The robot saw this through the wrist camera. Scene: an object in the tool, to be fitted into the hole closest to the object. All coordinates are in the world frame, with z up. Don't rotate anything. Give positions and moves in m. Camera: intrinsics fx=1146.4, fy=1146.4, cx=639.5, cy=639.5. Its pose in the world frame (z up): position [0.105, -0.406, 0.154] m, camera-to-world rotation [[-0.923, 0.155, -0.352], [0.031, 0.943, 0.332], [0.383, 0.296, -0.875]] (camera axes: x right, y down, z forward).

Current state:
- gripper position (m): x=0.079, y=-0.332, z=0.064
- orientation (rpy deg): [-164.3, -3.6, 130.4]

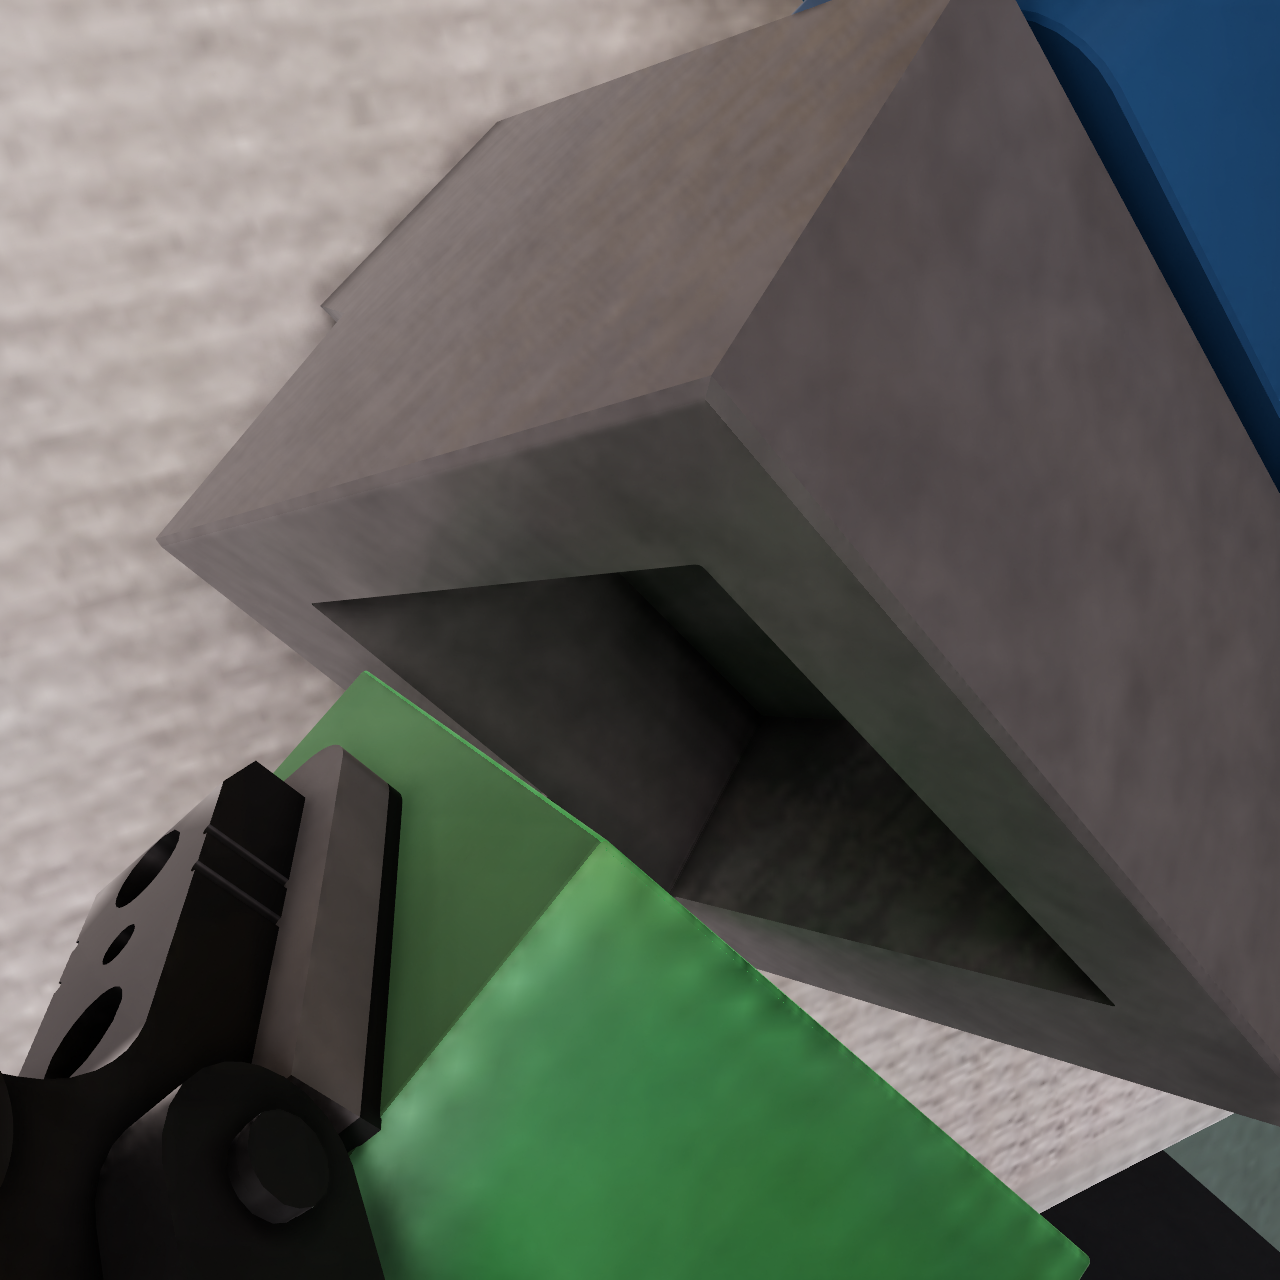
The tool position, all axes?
x=0.079, y=-0.332, z=0.064

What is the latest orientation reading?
[-164.3, -3.6, 130.4]
